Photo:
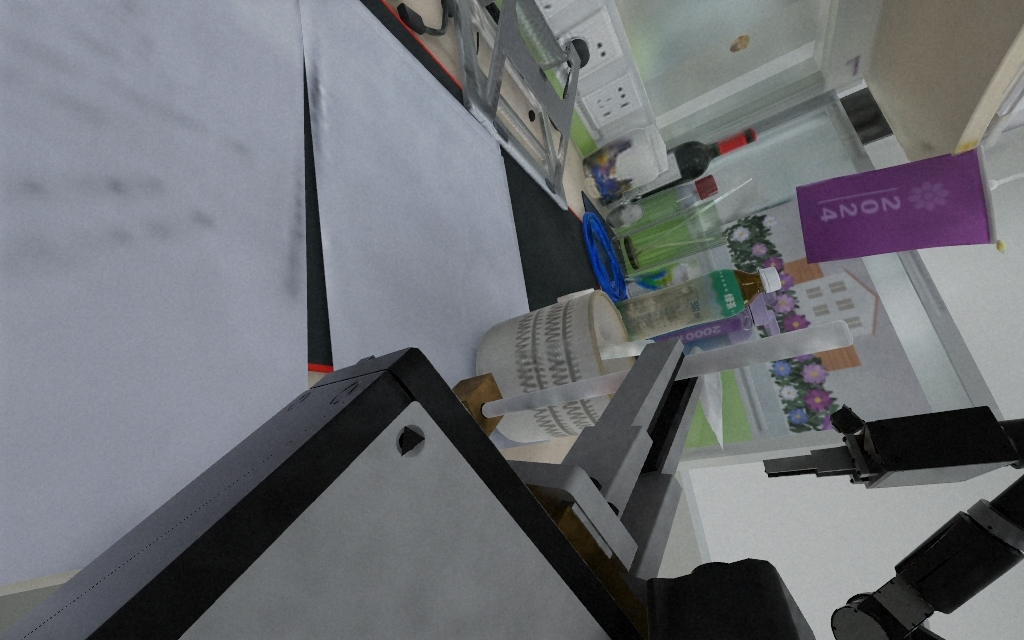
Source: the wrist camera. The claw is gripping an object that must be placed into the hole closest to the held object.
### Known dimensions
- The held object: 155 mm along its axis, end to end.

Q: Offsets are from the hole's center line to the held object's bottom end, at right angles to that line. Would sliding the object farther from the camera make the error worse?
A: No
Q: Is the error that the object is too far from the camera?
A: No
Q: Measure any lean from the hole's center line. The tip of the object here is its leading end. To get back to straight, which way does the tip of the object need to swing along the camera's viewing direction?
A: Toward the camera
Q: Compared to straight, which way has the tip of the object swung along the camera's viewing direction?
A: Away from the camera
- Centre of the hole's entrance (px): [485, 410]
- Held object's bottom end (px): [486, 410]
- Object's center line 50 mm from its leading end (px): [562, 394]
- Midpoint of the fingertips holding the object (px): [674, 364]
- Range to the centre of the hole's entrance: 22.8 cm
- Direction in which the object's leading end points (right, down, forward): [-0.72, 0.29, 0.63]
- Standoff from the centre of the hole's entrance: 3.1 mm
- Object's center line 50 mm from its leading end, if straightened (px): [573, 392]
